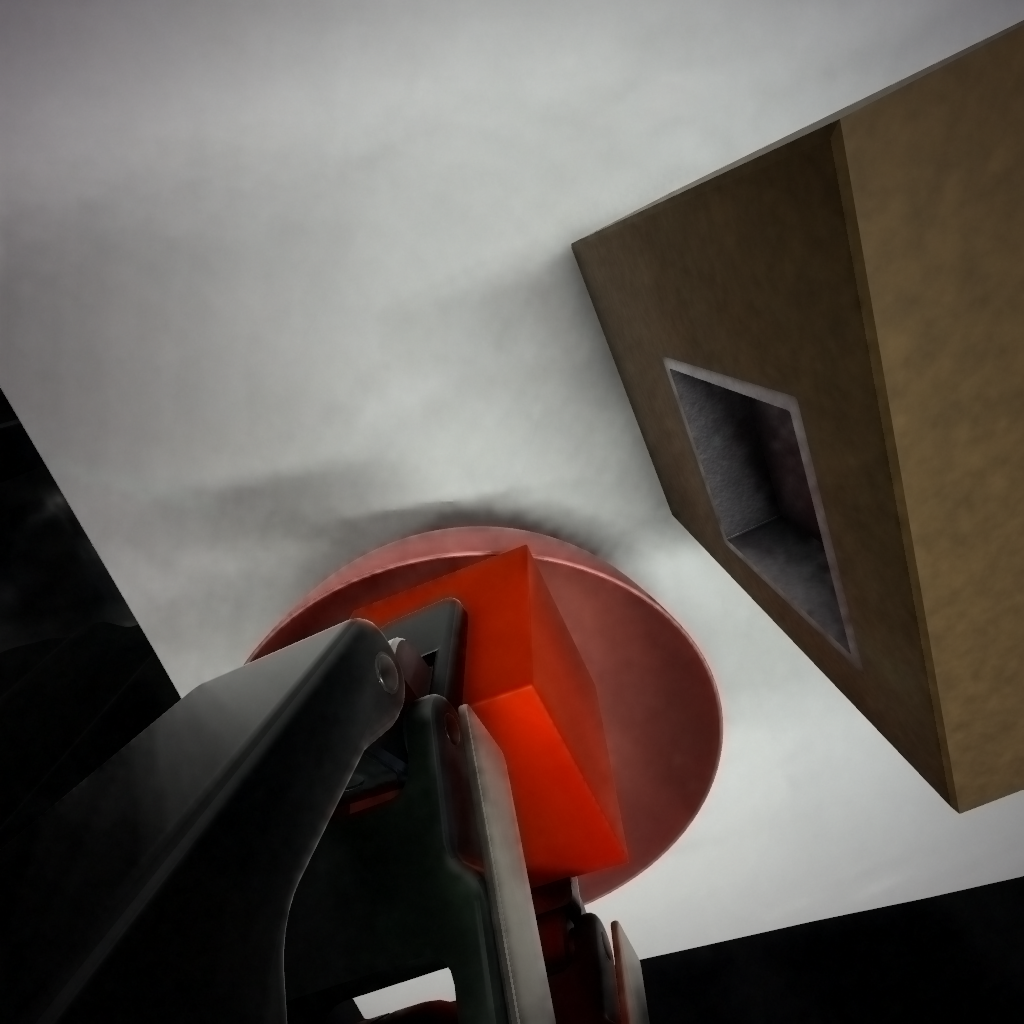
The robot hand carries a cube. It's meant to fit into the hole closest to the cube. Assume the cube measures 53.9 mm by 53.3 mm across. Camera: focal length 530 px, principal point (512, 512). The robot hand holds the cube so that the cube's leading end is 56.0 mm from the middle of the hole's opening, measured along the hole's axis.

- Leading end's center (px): (572, 685)
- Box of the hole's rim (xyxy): [669, 368, 851, 654]

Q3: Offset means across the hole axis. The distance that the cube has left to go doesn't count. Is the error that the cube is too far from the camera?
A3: Yes

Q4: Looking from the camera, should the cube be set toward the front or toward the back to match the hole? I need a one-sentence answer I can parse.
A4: It should be set toward the front.
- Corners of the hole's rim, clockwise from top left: (669, 368), (789, 411), (851, 654), (727, 539)
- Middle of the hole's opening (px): (749, 494)
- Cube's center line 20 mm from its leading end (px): (497, 710)

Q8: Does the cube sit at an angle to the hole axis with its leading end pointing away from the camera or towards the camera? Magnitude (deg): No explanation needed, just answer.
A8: Towards, 4°

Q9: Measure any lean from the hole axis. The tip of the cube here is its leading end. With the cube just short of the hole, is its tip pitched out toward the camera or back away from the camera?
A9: Out toward the camera
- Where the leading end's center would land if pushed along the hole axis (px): (793, 590)
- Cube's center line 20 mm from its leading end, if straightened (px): (498, 718)

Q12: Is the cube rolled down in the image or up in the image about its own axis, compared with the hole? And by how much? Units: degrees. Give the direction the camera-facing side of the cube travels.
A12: 0°
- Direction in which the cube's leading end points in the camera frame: [0.91, -0.37, -0.17]
